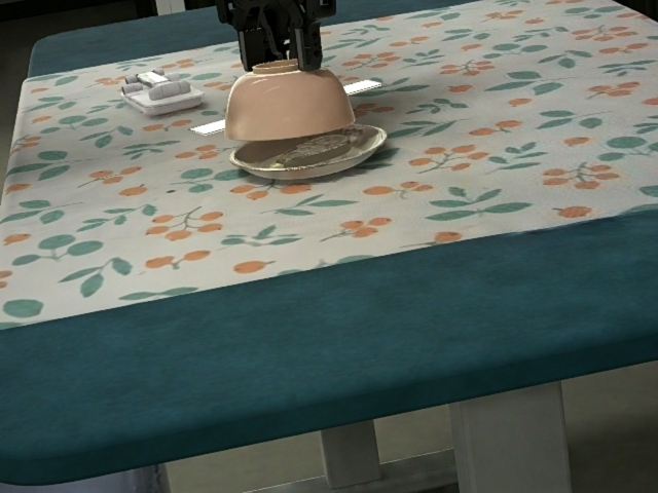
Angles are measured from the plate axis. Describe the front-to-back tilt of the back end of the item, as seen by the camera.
Leaning away from the camera
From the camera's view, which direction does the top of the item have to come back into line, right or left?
Left
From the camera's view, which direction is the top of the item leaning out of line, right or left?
Right
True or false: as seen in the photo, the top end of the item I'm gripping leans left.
False
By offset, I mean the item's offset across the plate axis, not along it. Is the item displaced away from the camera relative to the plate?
Yes
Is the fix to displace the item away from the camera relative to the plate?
No
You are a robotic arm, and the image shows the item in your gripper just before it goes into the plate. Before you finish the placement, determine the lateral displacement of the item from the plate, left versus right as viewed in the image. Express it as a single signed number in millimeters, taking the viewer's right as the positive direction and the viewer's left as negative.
-13.9 mm
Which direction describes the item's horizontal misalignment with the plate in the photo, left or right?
Left
